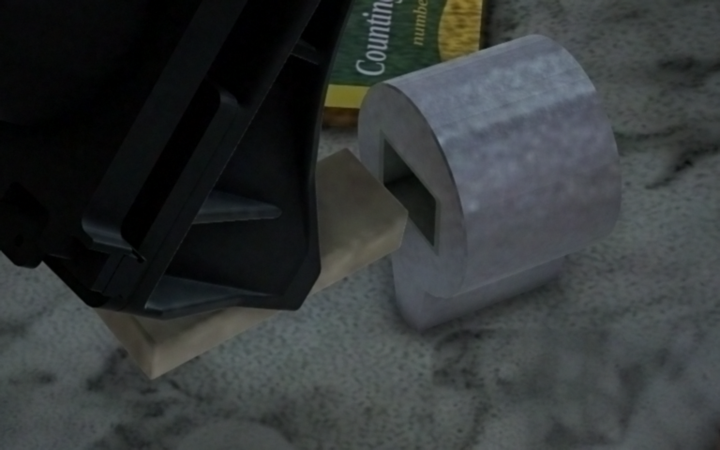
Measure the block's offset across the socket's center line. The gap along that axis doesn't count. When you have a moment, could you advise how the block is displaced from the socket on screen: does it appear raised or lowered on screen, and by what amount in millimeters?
Raised, 2 mm
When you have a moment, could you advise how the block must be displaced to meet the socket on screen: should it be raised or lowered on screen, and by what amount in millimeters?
Lowered, 2 mm
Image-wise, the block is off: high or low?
High
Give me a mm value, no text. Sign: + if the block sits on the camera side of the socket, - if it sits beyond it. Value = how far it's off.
1
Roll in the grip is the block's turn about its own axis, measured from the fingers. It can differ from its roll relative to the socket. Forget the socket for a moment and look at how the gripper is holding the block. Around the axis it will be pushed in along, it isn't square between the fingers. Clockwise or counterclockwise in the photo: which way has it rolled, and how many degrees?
clockwise, 12 degrees
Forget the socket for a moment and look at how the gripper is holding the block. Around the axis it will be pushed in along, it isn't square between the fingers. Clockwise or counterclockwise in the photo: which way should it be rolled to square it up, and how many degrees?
counterclockwise, 12 degrees
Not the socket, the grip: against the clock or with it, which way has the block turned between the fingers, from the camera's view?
with
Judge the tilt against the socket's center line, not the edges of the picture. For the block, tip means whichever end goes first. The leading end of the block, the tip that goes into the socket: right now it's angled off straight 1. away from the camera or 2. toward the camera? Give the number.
1
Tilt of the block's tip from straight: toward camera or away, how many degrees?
Away, 9°
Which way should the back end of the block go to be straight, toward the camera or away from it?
Away from the camera, by 9°.
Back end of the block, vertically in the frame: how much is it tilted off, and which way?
7°, down
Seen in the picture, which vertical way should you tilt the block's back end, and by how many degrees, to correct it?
Up, 7°
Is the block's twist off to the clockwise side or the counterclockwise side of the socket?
clockwise
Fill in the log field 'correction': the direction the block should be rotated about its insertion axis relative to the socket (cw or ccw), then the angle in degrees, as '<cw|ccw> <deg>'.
ccw 11
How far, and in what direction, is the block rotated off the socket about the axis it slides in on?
11 degrees clockwise
